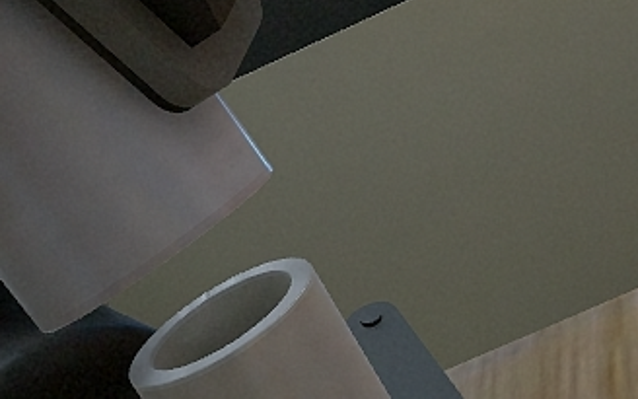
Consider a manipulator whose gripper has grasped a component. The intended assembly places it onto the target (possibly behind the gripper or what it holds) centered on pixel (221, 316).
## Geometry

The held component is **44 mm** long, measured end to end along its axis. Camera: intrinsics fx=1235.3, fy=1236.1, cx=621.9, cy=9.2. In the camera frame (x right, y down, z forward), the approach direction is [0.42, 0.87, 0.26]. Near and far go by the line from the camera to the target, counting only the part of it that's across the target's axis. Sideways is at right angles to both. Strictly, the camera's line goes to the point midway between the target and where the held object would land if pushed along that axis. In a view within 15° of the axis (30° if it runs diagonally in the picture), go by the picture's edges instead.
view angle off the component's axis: 85°
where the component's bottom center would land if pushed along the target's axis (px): [213, 328]
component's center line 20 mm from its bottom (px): [70, 123]
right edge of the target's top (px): [309, 260]
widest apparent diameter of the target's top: 213 px
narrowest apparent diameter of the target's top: 62 px
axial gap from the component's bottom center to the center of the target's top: 12.9 mm
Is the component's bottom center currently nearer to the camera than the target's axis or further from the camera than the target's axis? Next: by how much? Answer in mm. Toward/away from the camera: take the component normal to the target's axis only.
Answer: 2.4 mm nearer
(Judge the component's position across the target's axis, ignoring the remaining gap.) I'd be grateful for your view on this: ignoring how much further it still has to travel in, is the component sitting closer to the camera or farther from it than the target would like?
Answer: closer
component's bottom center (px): [163, 248]
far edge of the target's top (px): [205, 291]
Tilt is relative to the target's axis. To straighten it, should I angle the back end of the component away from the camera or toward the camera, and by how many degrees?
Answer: Toward the camera, 10 degrees
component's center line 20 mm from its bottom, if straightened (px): [82, 117]
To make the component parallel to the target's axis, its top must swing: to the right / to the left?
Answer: right
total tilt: 11°
